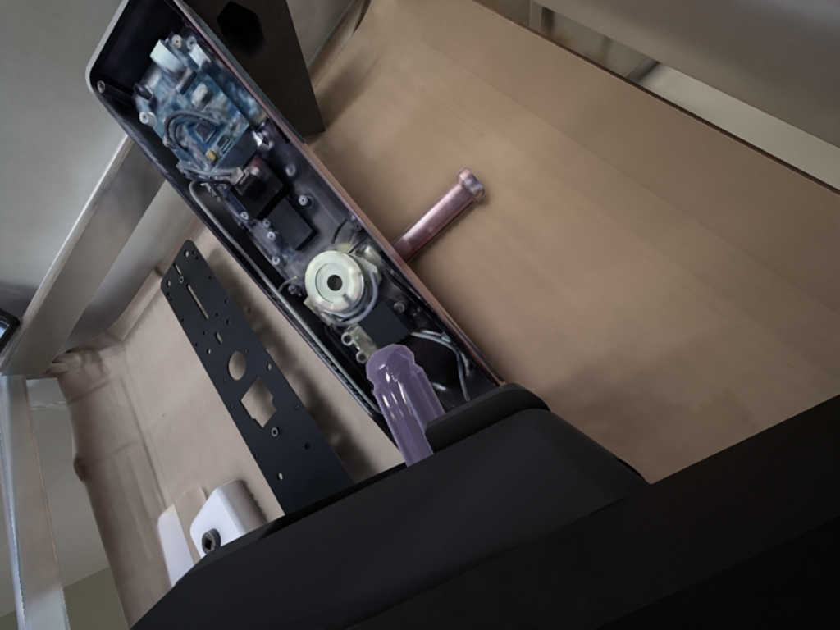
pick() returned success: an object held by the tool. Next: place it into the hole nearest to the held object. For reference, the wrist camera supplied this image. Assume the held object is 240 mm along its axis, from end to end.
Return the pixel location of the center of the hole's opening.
(243, 32)
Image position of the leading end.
(382, 349)
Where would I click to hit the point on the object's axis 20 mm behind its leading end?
(402, 390)
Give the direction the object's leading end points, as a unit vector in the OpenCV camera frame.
[-0.45, -0.88, 0.14]
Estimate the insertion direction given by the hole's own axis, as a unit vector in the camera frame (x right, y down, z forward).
[-0.45, -0.86, 0.25]
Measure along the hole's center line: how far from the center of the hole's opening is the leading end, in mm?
256.5 mm
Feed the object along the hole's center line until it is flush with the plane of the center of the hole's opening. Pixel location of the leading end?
(231, 19)
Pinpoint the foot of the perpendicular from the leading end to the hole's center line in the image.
(391, 348)
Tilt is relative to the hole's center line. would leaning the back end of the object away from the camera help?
no
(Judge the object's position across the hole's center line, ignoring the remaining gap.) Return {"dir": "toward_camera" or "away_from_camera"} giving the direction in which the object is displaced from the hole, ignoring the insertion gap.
{"dir": "toward_camera"}
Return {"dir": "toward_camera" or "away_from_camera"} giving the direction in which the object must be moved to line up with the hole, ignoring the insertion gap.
{"dir": "away_from_camera"}
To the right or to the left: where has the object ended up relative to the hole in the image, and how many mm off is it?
To the left, 3.5 mm
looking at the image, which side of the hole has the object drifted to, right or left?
left
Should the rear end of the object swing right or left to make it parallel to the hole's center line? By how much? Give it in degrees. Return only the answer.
1 degree left
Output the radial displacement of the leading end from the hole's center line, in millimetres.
8.0
